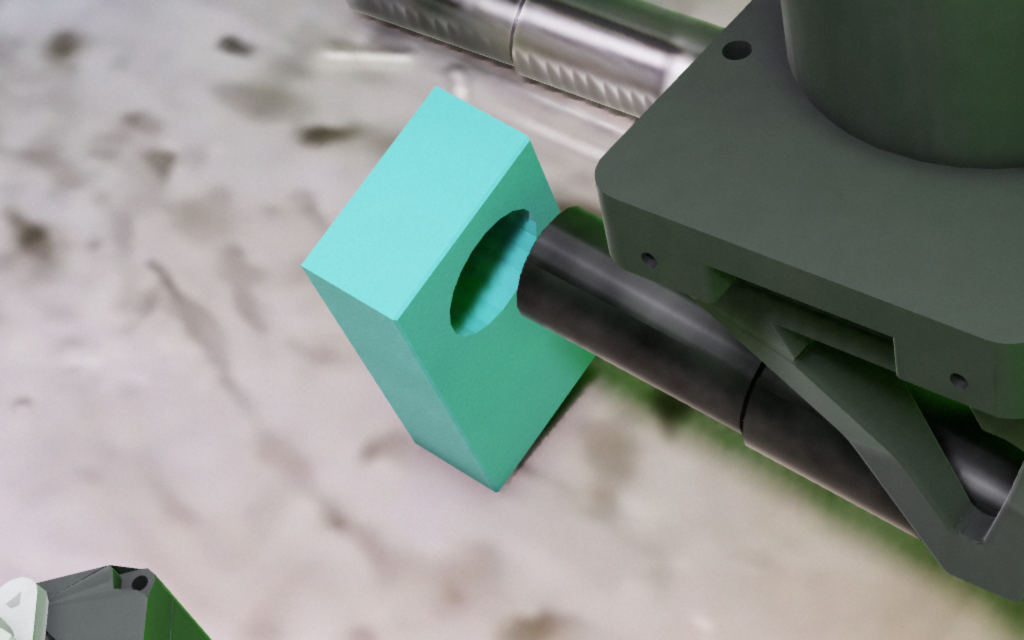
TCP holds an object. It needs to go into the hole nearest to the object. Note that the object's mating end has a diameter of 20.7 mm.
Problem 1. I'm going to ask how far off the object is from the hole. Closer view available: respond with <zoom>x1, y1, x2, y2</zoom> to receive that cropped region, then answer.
<zoom>270, 50, 830, 610</zoom>
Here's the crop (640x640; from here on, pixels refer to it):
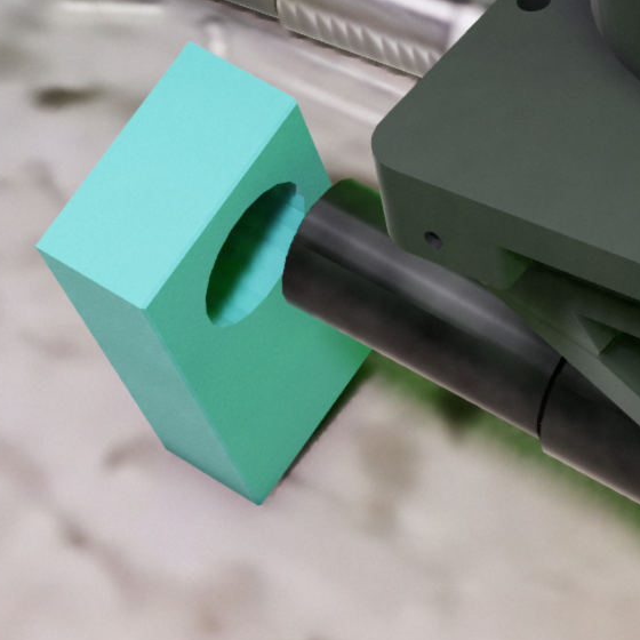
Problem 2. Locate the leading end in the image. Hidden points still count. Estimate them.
(319, 240)
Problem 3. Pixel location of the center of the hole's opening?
(255, 254)
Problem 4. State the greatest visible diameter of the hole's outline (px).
163 px
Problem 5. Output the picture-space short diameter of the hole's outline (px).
66 px
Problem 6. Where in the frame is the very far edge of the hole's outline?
(284, 270)
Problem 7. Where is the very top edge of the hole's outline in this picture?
(296, 183)
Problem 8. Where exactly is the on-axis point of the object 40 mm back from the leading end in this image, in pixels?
(547, 360)
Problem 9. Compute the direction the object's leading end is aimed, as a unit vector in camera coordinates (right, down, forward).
[-0.81, -0.44, 0.39]
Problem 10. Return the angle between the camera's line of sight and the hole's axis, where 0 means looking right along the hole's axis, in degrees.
66°
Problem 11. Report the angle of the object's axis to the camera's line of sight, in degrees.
67°
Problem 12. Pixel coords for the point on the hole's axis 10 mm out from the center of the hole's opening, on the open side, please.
(309, 285)
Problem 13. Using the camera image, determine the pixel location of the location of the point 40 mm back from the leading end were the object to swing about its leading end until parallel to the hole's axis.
(543, 366)
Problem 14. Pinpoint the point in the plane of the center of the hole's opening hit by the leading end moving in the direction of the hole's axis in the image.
(271, 213)
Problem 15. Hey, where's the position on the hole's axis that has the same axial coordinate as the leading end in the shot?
(302, 281)
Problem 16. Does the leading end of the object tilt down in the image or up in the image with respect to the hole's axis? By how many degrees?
Down, 2°
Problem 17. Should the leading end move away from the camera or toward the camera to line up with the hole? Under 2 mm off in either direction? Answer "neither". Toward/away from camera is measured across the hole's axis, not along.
Away
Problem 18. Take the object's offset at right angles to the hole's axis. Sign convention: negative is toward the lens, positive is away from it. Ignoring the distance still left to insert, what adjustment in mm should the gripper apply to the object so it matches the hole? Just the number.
2.4
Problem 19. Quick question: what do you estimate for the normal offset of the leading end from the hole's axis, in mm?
7.0 mm
